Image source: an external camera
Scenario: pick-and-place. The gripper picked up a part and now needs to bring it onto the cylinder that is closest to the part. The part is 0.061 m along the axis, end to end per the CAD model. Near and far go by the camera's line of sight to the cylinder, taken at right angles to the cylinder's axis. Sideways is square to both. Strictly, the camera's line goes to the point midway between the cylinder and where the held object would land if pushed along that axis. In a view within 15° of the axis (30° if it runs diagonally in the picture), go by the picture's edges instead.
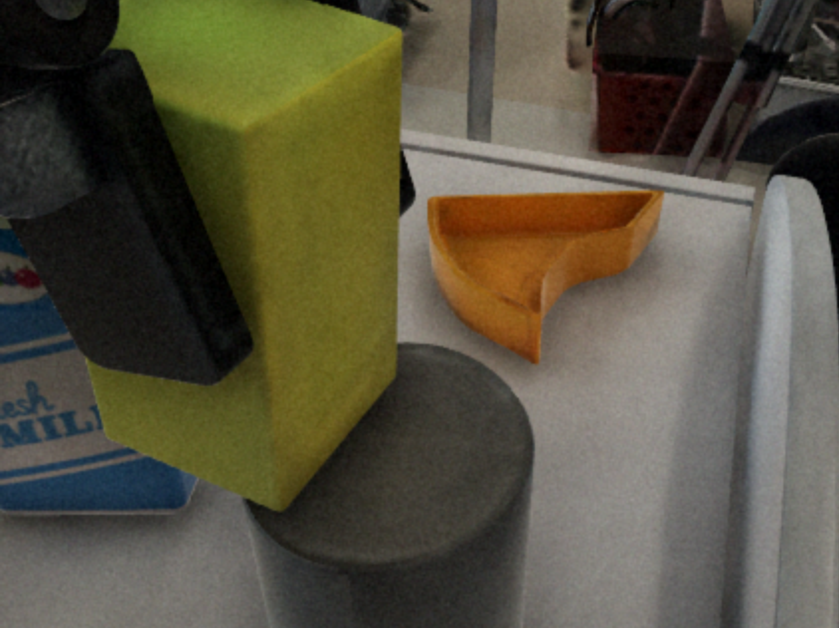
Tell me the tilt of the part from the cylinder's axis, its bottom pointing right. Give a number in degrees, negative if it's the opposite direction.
-3

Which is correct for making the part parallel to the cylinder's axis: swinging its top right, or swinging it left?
left

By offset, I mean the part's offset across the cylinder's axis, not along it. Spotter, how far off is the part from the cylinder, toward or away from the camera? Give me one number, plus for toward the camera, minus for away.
-9.8 mm

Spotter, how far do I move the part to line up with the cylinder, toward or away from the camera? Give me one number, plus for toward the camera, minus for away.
+9.8 mm

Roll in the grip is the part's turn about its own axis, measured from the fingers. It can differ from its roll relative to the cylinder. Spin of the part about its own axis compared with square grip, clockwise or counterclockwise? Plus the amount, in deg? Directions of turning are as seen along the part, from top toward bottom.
counterclockwise, 1°

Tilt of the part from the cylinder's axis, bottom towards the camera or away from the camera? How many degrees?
away, 1°

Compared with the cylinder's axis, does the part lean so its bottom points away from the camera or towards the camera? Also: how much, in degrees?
away, 1°
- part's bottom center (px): [260, 405]
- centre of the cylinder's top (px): [388, 442]
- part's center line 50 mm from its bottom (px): [229, 118]
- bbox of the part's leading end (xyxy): [102, 315, 398, 517]
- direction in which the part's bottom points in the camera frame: [-0.17, 0.80, 0.58]
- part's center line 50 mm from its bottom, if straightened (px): [203, 115]
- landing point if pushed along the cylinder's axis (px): [263, 418]
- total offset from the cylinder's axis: 19.8 mm
